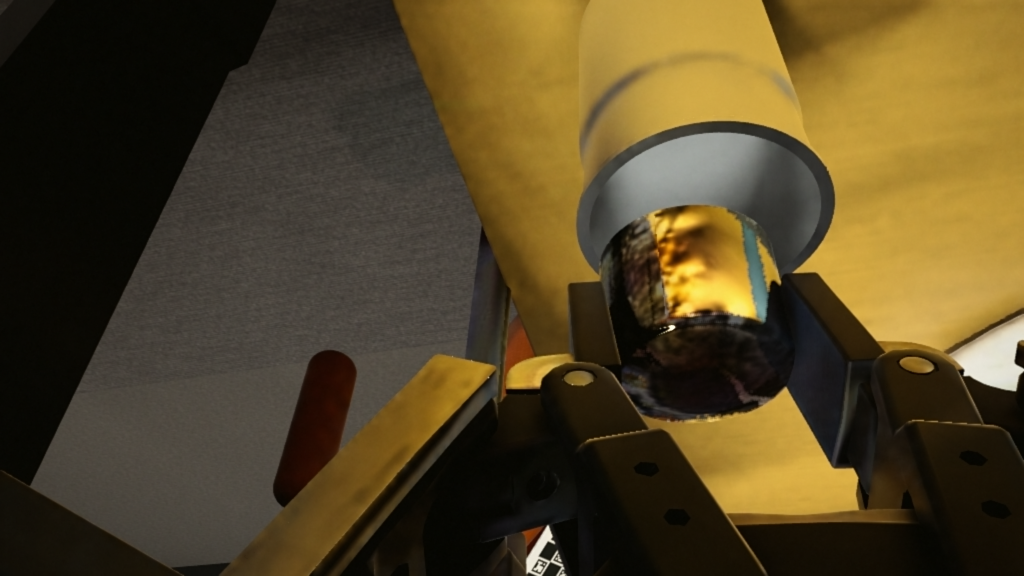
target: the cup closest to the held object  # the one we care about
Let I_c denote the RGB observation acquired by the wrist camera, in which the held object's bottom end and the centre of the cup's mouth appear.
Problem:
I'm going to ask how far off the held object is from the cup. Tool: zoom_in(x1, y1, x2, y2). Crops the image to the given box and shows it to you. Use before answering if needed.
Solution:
zoom_in(470, 10, 900, 440)
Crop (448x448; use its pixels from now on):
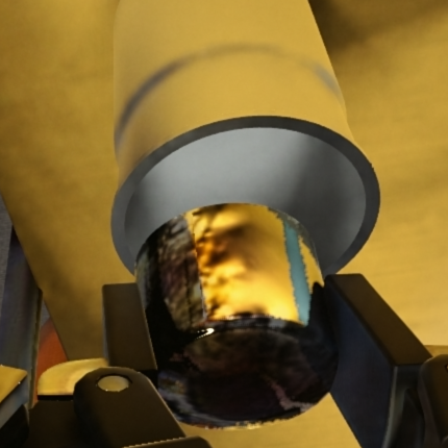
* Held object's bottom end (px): (223, 263)
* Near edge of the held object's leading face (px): (212, 201)
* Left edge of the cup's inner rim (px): (125, 239)
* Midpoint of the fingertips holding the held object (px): (229, 323)
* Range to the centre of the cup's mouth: 19.5 cm
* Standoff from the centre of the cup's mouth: 12.4 mm
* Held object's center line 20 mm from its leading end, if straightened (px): (234, 337)
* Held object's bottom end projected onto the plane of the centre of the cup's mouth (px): (217, 223)
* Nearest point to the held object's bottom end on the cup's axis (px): (248, 260)
